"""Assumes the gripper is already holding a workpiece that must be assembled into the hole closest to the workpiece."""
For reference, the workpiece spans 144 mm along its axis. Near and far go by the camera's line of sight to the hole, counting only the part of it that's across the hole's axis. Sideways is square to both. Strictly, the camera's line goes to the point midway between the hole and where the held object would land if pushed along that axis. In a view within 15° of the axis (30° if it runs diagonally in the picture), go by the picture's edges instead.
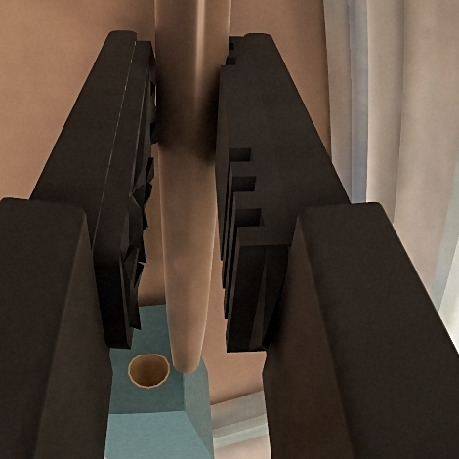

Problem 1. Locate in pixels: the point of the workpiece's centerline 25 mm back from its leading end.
(186, 306)
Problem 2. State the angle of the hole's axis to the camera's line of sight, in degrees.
30
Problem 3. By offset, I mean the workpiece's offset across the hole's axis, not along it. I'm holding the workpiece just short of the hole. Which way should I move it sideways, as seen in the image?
Left.
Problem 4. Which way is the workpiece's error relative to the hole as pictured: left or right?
Right
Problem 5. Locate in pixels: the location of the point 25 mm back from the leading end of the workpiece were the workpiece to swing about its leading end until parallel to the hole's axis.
(160, 308)
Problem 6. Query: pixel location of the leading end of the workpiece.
(185, 365)
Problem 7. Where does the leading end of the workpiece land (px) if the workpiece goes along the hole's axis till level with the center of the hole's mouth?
(188, 370)
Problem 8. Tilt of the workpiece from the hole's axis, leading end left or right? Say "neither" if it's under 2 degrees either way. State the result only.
Left
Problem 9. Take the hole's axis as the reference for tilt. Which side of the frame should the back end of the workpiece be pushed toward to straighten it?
Left
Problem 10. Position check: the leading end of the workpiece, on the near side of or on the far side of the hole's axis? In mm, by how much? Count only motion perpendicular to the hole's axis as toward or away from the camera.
4.4 mm to the near side
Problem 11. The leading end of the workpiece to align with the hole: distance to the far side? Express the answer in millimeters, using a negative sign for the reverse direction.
4.4
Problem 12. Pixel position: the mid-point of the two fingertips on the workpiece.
(189, 85)
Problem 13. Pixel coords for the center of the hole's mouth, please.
(148, 370)
